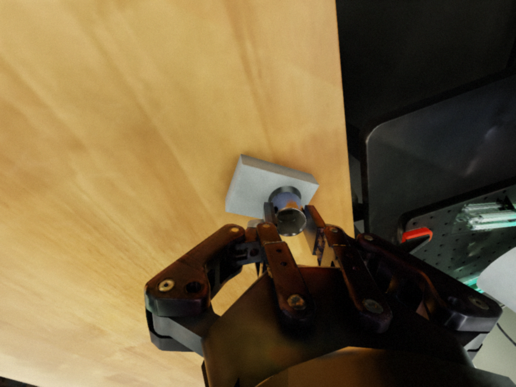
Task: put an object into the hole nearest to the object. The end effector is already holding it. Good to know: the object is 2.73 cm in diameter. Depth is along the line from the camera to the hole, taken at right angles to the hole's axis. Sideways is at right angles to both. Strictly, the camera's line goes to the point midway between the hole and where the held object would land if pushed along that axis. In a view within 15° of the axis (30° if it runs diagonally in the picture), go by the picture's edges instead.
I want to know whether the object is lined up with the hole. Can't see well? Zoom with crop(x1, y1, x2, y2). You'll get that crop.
crop(250, 160, 350, 260)
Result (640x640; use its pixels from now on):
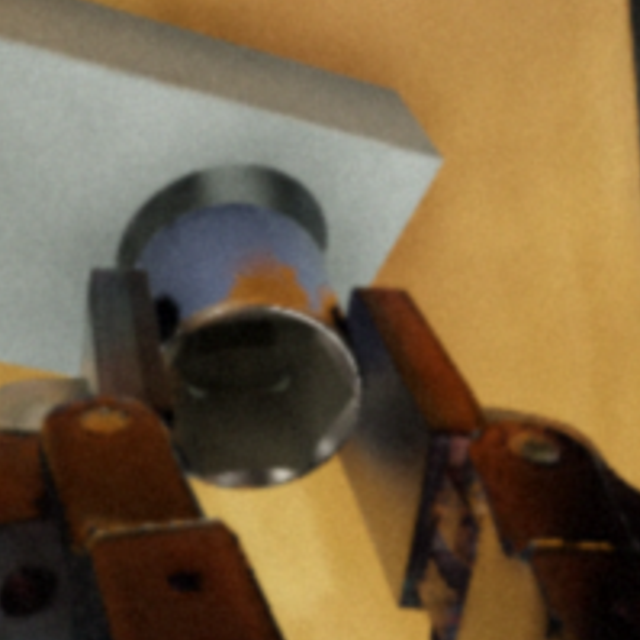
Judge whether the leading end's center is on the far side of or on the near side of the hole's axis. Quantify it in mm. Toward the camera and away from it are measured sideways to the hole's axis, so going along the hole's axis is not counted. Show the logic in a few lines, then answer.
Leading end at [227, 284], hole at [222, 255]
Gap along the axis ≈ 4.5 mm
Pushed straight in, it lands at [219, 265]
Its miss has a component of 8.2 px to the far side
Scale that way ≈ 5.59 px/mm
Offset = 8.2 / 5.59 = 1.5 mm
Answer: 1.5 mm to the far side
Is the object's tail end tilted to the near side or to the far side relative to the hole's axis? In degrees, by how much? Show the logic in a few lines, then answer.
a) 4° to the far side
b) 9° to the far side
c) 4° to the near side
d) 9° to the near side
If it were straight, the object would be seen about 40° from end-on
It's seen about 31° from end-on
Its tail end leans 40 - 31 = 9° to the near side, so its leading end points to the far side
Answer: d
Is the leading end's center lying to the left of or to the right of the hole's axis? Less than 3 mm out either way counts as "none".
none
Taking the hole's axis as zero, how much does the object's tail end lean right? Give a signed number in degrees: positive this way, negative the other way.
-5
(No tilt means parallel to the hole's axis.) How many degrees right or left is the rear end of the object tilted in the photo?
5° left.
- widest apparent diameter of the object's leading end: 195 px
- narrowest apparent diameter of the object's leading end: 167 px
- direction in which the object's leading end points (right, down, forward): [0.01, -0.46, 0.89]
